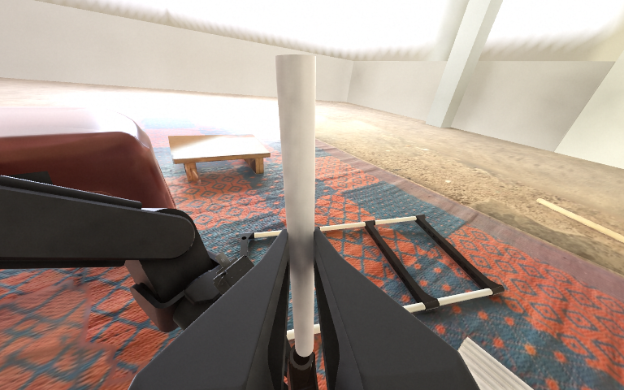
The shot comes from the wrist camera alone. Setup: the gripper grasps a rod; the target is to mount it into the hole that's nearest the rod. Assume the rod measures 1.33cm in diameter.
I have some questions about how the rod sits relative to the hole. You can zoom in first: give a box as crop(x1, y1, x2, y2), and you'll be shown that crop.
crop(260, 290, 360, 390)
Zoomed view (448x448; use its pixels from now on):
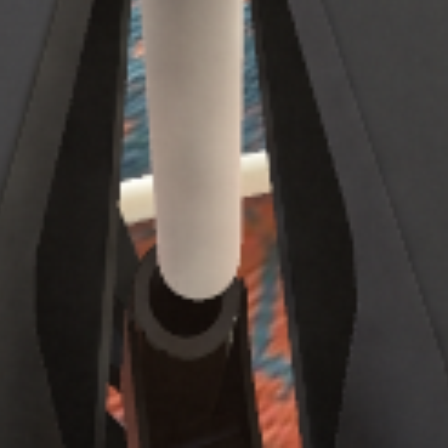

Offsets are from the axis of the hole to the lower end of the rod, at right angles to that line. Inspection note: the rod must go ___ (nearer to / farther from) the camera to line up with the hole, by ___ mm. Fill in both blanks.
Farther from, 4 mm

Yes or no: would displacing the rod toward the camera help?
No

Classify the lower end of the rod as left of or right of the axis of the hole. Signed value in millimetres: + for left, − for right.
-1

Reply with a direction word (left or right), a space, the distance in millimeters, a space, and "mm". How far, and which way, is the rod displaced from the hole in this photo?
right 1 mm

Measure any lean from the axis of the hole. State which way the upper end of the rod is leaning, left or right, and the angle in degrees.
Left, 6.3 degrees

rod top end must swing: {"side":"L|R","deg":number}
{"side":"R","deg":6.3}
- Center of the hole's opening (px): (186, 292)
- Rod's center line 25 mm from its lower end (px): (196, 162)
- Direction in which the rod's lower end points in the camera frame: [0.00, 0.88, 0.48]
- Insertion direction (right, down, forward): [-0.11, 0.87, 0.48]
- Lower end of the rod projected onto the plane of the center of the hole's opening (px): (187, 320)
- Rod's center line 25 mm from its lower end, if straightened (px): (214, 164)
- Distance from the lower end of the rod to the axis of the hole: 4 mm
